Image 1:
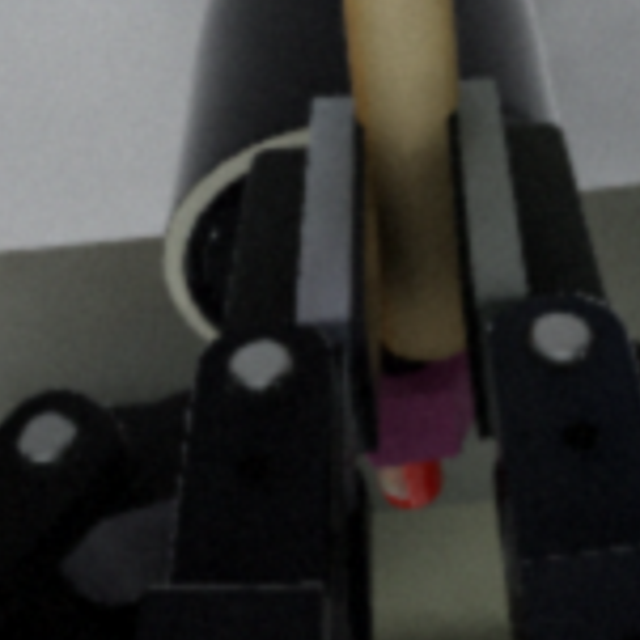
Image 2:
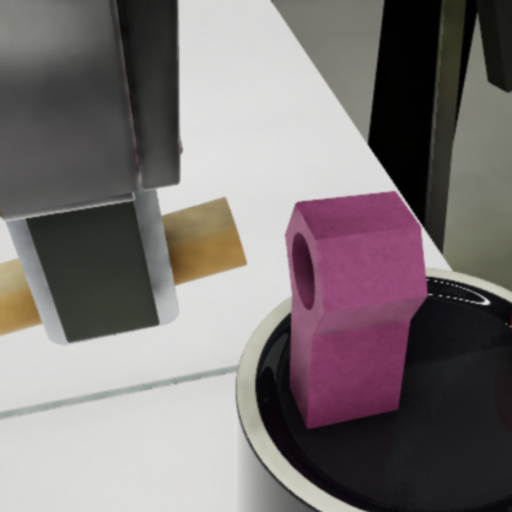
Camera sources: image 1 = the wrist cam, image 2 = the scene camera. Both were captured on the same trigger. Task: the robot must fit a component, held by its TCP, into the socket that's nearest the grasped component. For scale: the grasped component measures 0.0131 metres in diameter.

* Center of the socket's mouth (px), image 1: (395, 333)
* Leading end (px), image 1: (428, 326)
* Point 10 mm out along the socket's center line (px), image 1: (389, 292)
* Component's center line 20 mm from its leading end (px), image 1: (416, 204)
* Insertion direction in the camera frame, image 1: [0.03, 0.70, 0.71]
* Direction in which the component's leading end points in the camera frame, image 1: [0.05, 0.84, 0.54]
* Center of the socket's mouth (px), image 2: (303, 271)
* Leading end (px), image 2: (236, 231)
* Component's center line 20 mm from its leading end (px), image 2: (124, 263)
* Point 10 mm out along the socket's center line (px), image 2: (250, 278)
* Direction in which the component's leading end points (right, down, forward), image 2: [0.91, -0.30, 0.27]
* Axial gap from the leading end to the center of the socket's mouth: 11.5 mm
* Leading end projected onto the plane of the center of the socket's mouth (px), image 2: (297, 223)
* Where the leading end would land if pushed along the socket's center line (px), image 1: (433, 372)
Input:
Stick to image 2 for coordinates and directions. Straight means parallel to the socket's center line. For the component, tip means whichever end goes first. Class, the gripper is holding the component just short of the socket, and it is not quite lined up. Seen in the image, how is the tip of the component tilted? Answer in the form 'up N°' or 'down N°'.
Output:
up 10°
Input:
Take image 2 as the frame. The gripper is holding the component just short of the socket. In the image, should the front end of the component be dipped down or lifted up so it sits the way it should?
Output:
down
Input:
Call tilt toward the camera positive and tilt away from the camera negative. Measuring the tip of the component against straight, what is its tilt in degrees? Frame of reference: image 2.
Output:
+8°
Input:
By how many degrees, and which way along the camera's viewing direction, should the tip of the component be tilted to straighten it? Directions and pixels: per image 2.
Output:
8° away from the camera
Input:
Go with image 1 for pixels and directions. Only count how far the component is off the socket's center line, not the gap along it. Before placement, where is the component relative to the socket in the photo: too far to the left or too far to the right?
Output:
It's too far to the right.
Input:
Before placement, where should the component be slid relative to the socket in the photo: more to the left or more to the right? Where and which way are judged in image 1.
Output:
It should be slid more to the left.
